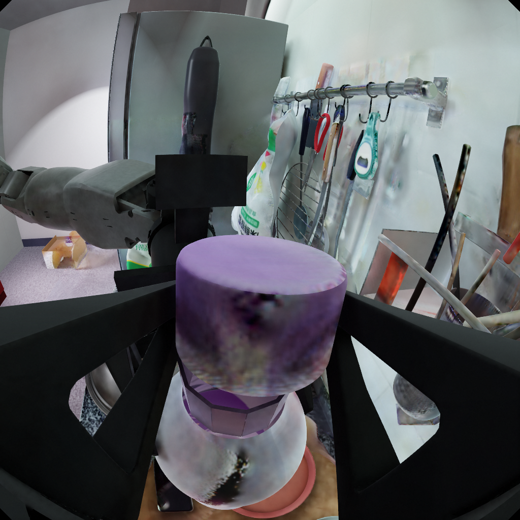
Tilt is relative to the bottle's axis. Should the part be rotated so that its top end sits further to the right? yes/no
yes
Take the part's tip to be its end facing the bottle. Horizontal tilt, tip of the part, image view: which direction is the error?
Right
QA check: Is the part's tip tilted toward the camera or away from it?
The tip is tilted 12.7° toward the camera.
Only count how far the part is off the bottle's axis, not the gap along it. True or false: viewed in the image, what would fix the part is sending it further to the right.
False
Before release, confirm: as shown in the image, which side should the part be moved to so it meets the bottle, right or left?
Left
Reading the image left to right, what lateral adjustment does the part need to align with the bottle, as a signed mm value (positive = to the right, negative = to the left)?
-4.2 mm
